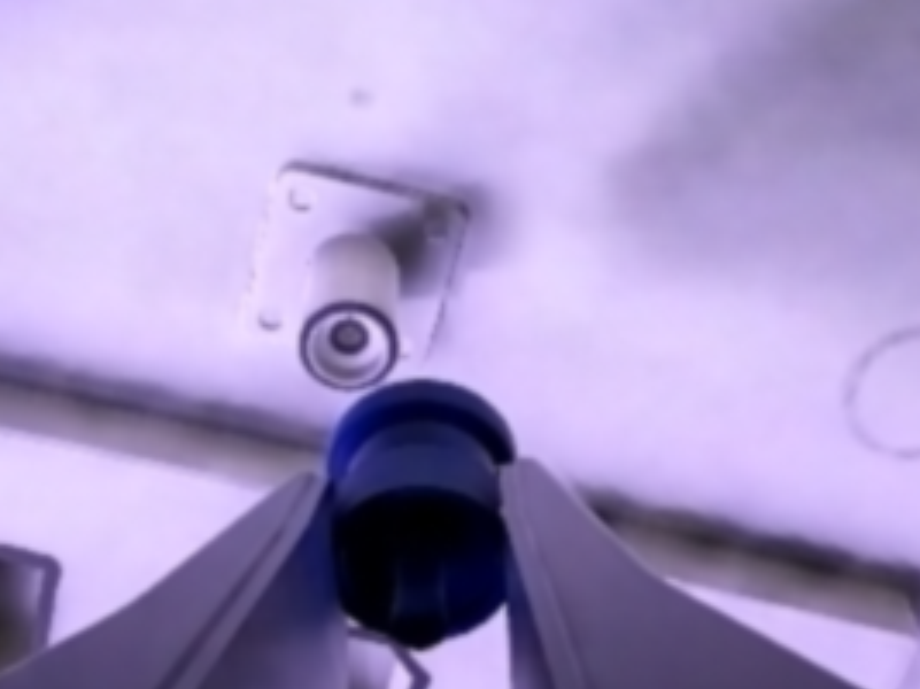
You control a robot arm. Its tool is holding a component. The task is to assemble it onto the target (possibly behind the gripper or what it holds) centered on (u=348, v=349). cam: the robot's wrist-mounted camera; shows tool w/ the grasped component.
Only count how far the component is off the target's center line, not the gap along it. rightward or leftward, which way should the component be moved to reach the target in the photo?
leftward

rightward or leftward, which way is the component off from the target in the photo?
rightward

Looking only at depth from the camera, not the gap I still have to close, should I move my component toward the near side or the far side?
Toward the near side.

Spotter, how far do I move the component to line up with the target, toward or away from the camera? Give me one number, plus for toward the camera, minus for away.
+2.0 mm

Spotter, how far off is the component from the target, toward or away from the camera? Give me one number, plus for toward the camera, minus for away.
-2.0 mm
